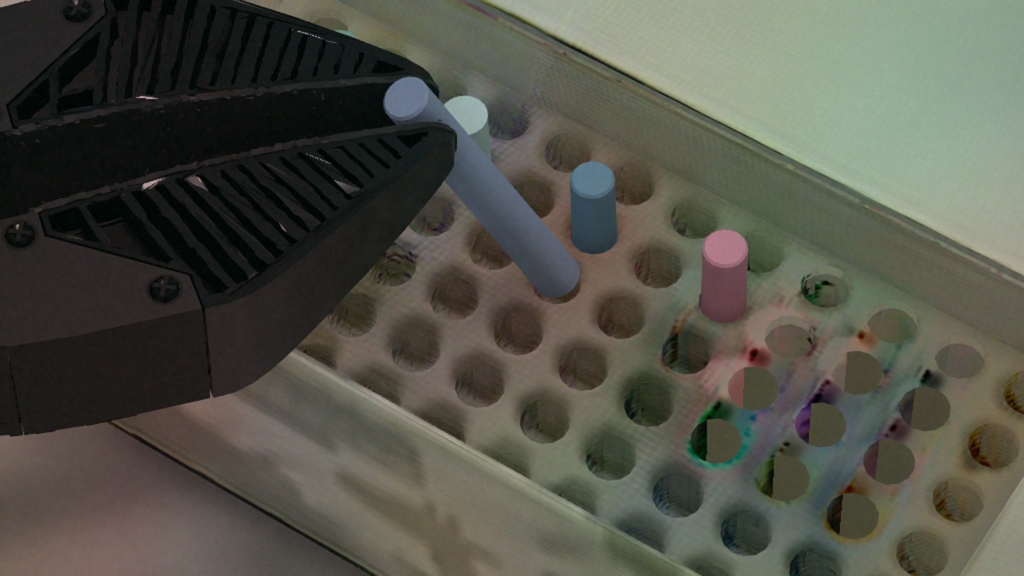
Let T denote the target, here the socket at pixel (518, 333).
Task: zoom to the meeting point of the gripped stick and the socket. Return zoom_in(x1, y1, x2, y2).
zoom_in(440, 120, 730, 410)
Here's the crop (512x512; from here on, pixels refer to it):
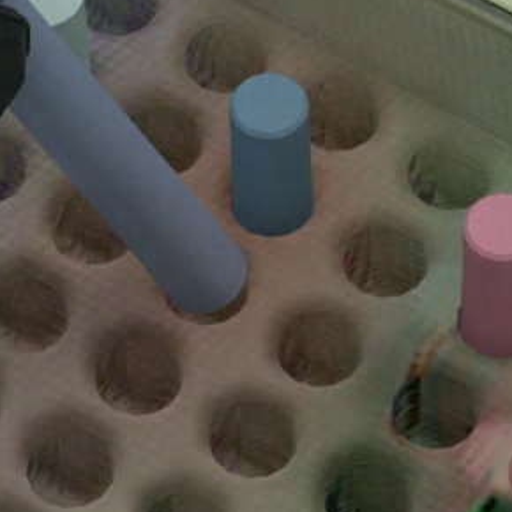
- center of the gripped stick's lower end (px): (207, 275)
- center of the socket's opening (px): (139, 377)
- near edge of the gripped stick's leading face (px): (210, 312)
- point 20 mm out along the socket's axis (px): (131, 272)
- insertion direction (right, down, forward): [0.04, 0.52, 0.85]
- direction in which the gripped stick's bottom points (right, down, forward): [0.36, 0.40, 0.84]
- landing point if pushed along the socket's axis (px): (207, 288)
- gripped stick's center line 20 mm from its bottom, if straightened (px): (201, 167)
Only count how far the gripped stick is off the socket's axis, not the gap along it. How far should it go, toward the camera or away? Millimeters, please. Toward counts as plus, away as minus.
+9.9 mm
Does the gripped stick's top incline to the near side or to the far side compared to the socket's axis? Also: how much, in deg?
5.1 degrees to the near side
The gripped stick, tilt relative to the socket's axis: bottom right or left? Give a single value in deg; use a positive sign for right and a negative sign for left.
18.9
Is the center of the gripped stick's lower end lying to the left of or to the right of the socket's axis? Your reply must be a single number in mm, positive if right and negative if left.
7.5
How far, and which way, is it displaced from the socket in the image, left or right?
7.5 mm right
